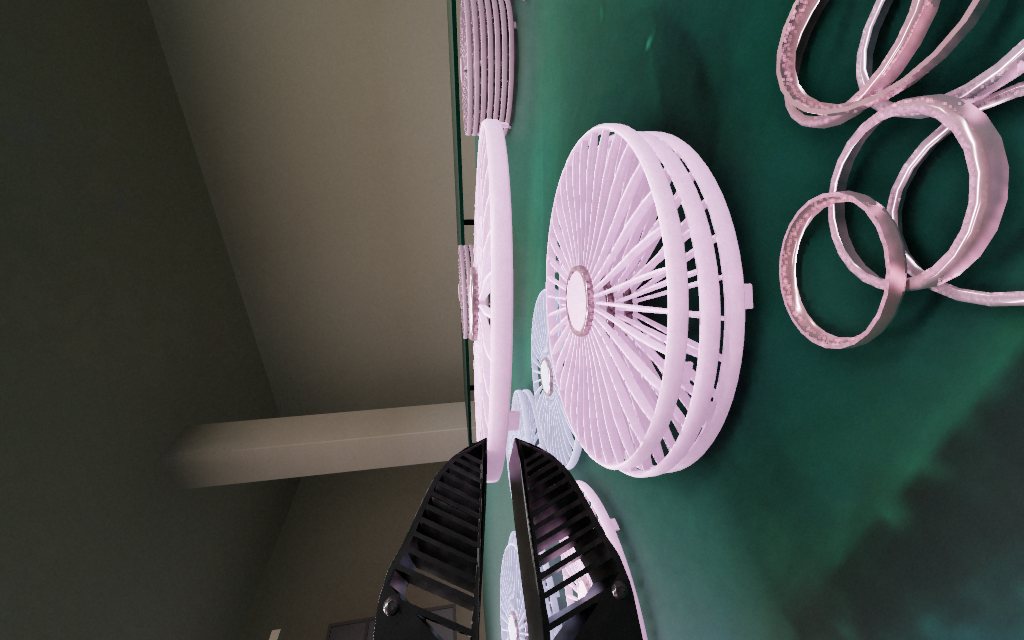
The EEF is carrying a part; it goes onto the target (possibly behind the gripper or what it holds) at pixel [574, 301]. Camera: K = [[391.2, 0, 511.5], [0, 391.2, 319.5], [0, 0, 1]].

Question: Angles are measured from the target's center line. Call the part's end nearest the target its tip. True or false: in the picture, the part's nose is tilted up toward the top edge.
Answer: False
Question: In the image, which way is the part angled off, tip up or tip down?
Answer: Tip down
